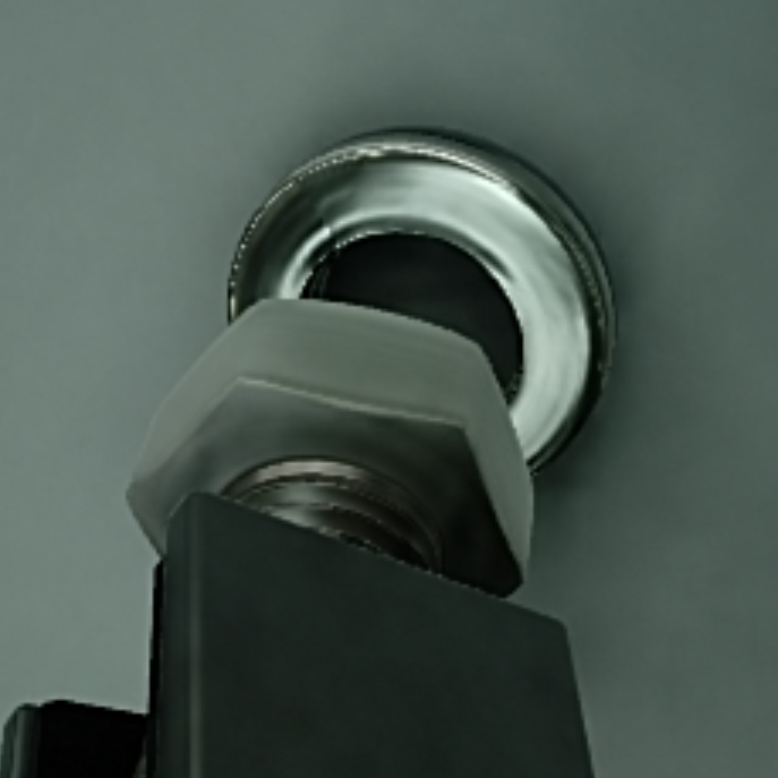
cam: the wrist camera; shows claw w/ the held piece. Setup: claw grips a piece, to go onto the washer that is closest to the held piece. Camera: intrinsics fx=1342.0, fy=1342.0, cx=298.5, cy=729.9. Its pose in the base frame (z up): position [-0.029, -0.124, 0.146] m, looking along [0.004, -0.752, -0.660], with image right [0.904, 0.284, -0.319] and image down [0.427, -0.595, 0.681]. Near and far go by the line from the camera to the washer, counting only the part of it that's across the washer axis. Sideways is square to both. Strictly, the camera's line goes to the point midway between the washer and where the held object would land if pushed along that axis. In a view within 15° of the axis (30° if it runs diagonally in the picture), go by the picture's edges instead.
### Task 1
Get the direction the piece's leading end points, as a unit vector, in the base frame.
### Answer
[-0.19, 0.08, -0.98]
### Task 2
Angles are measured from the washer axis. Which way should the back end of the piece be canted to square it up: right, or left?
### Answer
It should be canted left.
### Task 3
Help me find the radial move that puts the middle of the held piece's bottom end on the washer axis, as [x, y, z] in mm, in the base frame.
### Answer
[0.6, 2.0, 0.0]
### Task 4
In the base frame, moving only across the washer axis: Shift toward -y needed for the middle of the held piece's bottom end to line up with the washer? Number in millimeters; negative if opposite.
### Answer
-2.0
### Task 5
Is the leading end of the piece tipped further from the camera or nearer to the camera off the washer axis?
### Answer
Nearer
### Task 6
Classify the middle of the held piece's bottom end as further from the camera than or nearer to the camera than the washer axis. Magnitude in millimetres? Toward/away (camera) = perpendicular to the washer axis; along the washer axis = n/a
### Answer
Further, 2.0 mm
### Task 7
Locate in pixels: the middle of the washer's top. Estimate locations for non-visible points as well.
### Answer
(407, 344)
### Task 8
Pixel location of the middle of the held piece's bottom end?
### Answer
(345, 447)
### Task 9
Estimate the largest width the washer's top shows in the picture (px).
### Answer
393 px
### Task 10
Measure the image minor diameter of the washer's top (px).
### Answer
346 px
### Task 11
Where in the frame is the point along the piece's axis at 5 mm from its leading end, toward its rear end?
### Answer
(336, 487)
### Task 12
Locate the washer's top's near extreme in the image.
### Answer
(499, 173)
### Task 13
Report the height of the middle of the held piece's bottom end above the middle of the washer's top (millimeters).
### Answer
15.5 mm
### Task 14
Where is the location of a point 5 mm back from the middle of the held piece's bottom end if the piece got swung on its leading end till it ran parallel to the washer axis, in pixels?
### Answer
(327, 479)
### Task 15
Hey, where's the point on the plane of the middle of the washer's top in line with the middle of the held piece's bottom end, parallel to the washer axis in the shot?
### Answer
(393, 358)
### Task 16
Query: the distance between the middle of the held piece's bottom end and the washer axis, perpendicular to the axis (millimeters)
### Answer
2.1 mm
